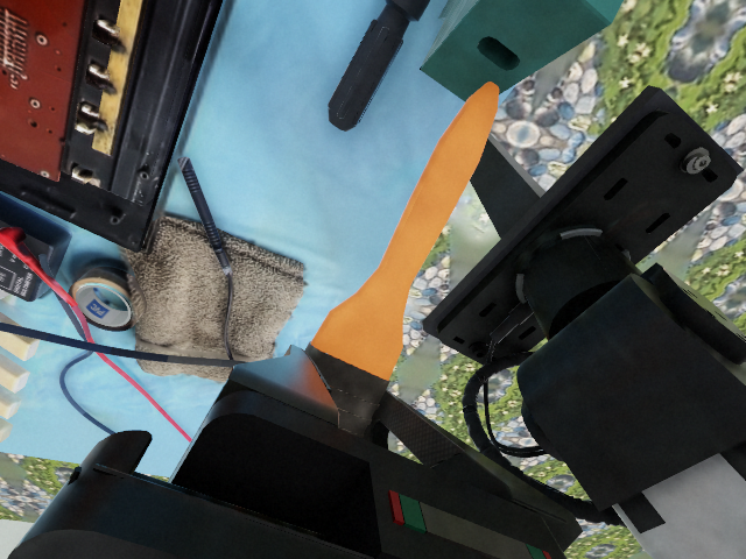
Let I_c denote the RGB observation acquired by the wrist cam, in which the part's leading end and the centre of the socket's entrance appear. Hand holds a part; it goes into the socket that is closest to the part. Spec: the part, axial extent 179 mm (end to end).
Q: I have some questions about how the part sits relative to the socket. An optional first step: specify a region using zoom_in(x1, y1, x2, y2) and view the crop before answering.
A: zoom_in(370, 0, 640, 270)
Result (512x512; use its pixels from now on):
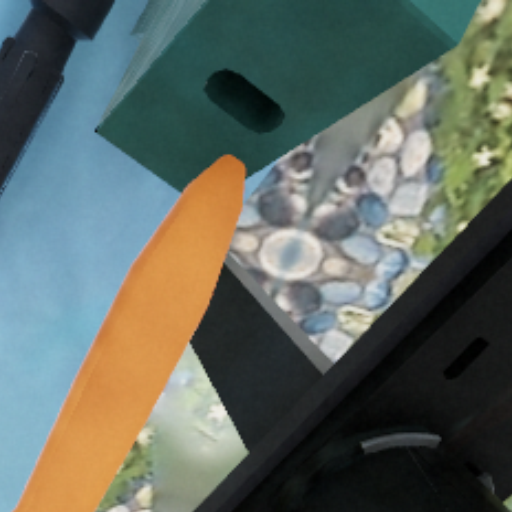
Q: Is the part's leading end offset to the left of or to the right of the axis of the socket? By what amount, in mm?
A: right, 3.5 mm
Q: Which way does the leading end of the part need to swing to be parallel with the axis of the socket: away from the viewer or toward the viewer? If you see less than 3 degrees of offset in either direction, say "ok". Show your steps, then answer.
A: If it were straight, the part would be seen about 59° from end-on
It's seen about 57° from end-on
Its tail end leans 59 - 57 = 2° toward the viewer, so its leading end points away from the viewer
Final answer: ok
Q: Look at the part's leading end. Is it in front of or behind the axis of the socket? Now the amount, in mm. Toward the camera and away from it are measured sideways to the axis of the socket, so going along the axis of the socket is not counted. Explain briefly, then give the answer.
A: Leading end at (231, 165), socket at (243, 102)
Gap along the axis ≈ 7.5 mm
Pushed straight in, it lands at (248, 132)
Its miss has a component of 24.2 px away from the viewer
Scale that way ≈ 3.44 px/mm
Offset = 24.2 / 3.44 = 7.0 mm
Final answer: behind, 7.0 mm
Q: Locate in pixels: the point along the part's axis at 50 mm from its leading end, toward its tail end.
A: (117, 387)
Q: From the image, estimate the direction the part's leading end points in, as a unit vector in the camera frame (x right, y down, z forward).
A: [0.46, -0.89, 0.04]
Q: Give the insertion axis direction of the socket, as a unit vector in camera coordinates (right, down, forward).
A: [0.46, -0.89, 0.01]
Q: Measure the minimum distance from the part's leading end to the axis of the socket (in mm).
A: 7.8 mm
